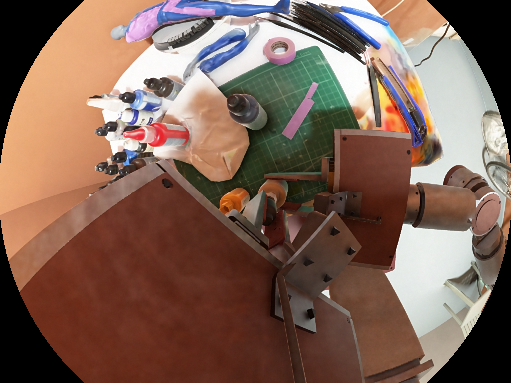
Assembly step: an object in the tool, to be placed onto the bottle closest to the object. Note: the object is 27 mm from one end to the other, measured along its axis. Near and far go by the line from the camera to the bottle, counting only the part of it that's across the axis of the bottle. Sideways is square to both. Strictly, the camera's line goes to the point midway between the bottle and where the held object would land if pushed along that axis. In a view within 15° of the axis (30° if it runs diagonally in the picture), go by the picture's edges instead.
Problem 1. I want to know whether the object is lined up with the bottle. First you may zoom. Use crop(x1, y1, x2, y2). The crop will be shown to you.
crop(210, 140, 310, 240)
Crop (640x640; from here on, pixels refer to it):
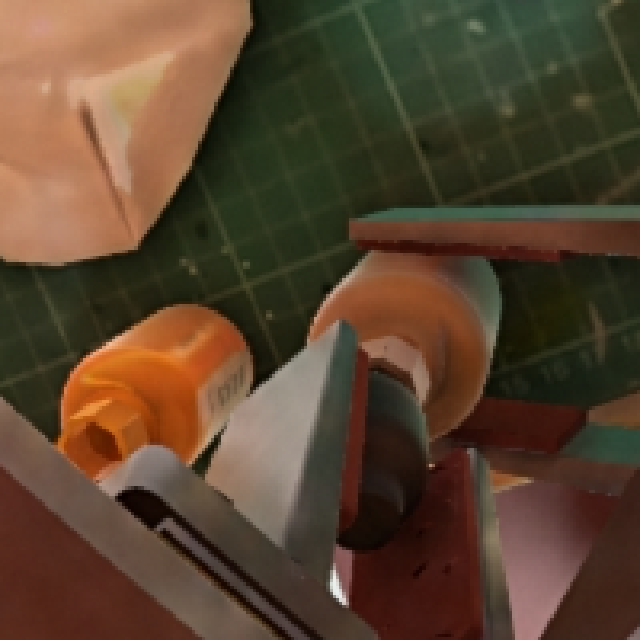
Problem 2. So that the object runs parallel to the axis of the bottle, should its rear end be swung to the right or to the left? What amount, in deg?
12° left
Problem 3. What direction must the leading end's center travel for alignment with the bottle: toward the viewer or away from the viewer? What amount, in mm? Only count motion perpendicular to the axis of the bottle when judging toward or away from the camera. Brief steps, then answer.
Leading end at [361, 429], bottle at [375, 400]
Gap along the axis ≈ 15.8 mm
Pushed straight on, it lands at [376, 399]
Its miss has a component of 2.2 px toward the viewer
Scale that way ≈ 5.82 px/mm
Offset = 2.2 / 5.82 = 0.4 mm
=> 0.4 mm away
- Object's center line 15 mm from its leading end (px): [361, 477]
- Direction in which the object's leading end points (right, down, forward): [0.05, -0.36, 0.93]
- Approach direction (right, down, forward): [0.22, -0.23, 0.95]
